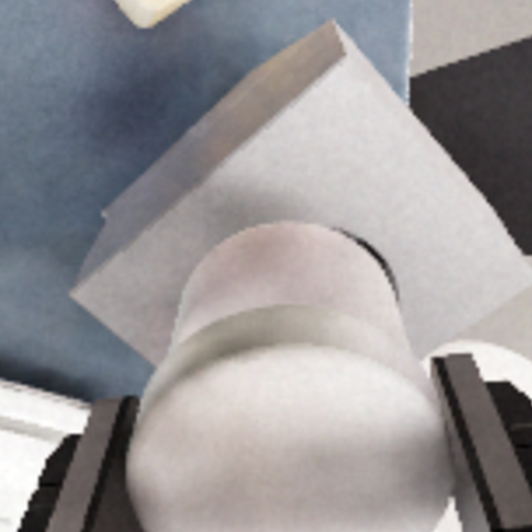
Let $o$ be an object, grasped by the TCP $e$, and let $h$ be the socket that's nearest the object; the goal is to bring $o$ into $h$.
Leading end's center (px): (288, 313)
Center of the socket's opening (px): (305, 308)
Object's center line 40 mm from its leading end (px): (290, 445)
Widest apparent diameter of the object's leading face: 209 px
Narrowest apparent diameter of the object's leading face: 176 px
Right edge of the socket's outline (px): (399, 304)
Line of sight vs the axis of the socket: 33°
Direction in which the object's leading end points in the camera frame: [-0.02, -0.40, 0.91]
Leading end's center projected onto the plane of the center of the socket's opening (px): (287, 242)
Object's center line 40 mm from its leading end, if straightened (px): (289, 445)

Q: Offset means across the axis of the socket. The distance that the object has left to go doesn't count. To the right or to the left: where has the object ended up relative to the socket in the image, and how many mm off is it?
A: To the left, 4.3 mm

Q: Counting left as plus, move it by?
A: -4.3 mm

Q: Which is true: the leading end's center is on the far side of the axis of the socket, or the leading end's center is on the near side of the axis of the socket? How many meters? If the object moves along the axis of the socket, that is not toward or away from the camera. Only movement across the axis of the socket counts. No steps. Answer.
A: Near side, 0.0211 m
